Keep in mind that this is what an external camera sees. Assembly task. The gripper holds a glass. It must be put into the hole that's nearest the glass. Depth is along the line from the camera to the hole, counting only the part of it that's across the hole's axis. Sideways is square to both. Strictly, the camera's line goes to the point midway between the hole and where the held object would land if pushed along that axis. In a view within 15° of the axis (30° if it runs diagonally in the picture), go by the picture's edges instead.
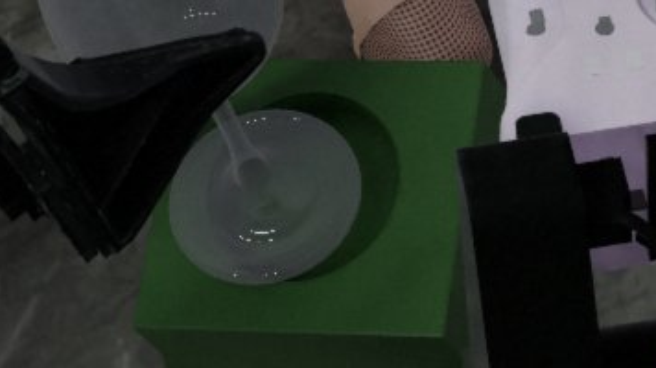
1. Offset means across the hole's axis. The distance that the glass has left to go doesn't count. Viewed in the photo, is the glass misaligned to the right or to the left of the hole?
Left
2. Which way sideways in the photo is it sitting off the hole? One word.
left
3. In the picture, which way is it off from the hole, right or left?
left
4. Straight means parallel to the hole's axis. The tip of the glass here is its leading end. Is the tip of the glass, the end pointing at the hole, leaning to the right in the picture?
No
